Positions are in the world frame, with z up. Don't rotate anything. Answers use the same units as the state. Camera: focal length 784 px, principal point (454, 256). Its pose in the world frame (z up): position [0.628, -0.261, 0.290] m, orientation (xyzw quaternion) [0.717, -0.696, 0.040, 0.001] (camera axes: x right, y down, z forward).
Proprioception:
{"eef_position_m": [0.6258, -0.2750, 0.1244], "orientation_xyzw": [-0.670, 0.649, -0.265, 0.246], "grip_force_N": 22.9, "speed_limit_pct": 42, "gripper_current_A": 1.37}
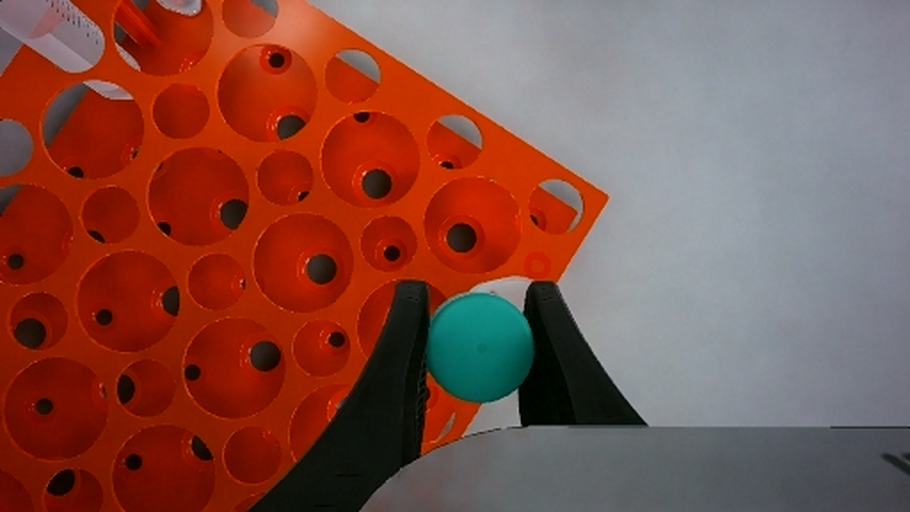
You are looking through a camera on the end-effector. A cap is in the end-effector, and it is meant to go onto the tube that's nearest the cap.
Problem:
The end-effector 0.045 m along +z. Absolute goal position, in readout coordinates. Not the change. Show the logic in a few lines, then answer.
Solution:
Now at [0.6258, -0.2750, 0.1244]
Move by [0.0000, 0.0000, 0.0450]
x: 0.6258 + 0.0000 = 0.6258
y: -0.2750 + 0.0000 = -0.2750
z: 0.1244 + 0.0450 = 0.1694
Final answer: [0.6258, -0.2750, 0.1694]
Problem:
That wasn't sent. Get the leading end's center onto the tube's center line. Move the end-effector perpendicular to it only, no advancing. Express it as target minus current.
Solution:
[0.0059, -0.0101, 0.0000]
